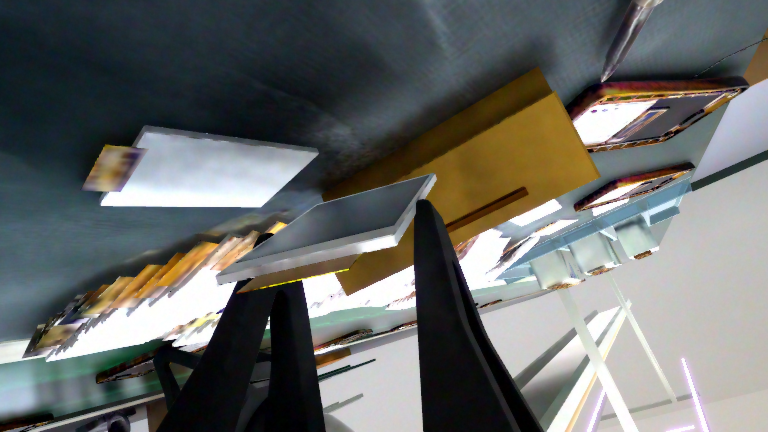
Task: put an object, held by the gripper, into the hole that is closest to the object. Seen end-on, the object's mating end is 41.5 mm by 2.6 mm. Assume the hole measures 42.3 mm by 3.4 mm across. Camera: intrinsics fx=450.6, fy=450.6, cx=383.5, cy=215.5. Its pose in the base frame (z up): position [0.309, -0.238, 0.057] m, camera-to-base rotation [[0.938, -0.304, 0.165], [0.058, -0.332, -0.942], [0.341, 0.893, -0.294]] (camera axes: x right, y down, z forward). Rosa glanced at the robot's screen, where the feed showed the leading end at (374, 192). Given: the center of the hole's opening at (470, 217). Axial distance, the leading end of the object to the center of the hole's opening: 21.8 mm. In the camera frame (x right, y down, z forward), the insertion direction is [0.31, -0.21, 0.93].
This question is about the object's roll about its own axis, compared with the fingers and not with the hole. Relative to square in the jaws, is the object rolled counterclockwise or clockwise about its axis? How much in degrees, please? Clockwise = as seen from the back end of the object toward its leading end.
2° counterclockwise

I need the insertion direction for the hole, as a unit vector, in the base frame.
[0.51, -0.78, -0.36]

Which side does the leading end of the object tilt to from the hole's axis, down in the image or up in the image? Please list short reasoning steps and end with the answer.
Leading end at (374, 192)
50 mm back along its center line: (317, 249)
If it were straight, that would be at (298, 230)
The difference has a component of 17.8 px down in the image
At about 4.45 px/mm, that's 17.8 / 4.45 = 4.0 mm
Its back end leans asin(4.0 / 50) = 5° that way, so its leading end points up in the image
Final answer: Up

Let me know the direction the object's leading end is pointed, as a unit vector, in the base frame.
[0.45, -0.76, -0.46]

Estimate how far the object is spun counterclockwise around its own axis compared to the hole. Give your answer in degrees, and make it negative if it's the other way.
-14

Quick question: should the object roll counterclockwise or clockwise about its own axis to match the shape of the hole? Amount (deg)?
14° counterclockwise

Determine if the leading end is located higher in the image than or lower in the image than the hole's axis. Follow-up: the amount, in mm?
11.1 mm higher

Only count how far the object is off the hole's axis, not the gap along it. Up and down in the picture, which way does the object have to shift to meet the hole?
Down
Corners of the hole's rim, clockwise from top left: (417, 238), (524, 185), (529, 194), (421, 246)
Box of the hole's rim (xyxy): [417, 185, 529, 246]
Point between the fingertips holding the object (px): (348, 222)
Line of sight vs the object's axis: 20°
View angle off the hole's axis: 15°
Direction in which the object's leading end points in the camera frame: [0.22, -0.30, 0.93]
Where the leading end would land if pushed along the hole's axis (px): (394, 182)
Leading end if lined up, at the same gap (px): (461, 233)
